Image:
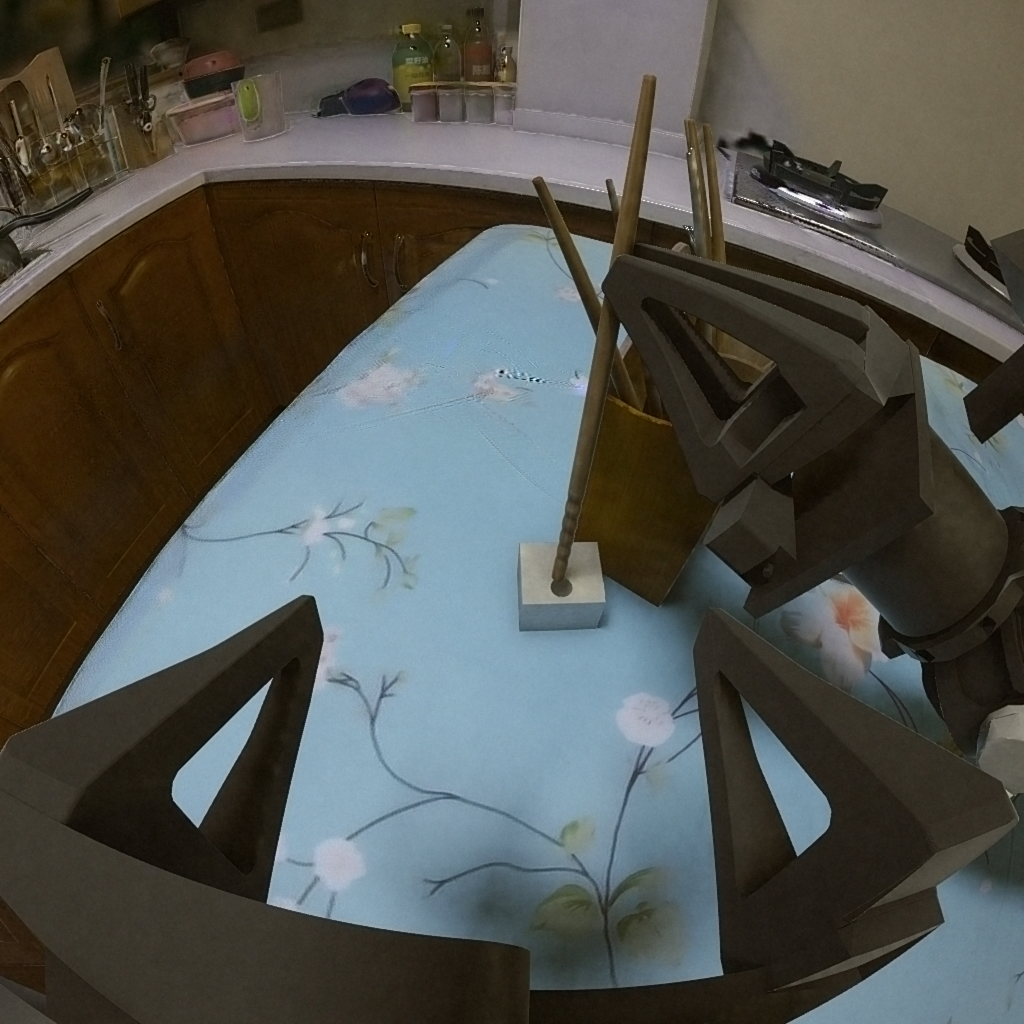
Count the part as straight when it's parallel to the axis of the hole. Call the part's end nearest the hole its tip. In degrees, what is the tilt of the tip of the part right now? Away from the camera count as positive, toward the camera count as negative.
-4°

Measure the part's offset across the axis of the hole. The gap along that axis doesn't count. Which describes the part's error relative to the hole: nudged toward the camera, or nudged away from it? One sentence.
It's nudged away from the camera.

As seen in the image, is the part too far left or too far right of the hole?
Too far left
